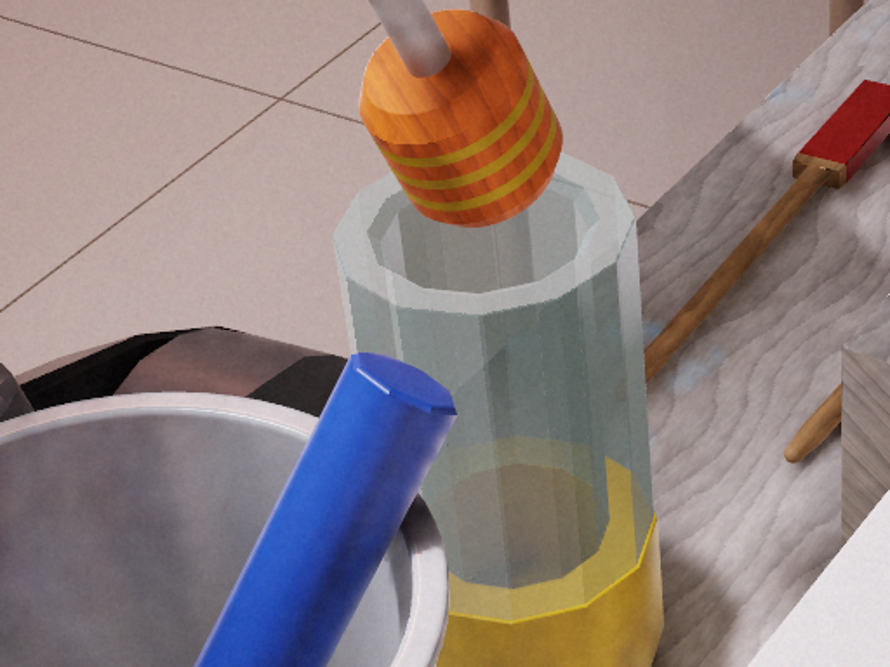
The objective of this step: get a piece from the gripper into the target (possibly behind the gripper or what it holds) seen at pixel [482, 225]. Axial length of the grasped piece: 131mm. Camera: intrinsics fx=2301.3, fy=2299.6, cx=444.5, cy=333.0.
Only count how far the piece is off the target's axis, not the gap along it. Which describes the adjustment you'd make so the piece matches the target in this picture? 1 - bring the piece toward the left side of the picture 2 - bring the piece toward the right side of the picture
1

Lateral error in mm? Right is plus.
2.3 mm

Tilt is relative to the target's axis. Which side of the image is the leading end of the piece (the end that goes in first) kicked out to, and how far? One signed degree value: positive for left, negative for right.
-17°

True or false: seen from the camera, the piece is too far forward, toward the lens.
False

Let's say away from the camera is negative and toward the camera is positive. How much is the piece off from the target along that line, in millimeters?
-3.9 mm

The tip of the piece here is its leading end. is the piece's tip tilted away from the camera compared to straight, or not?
yes

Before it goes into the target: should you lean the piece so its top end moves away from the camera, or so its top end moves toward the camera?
away
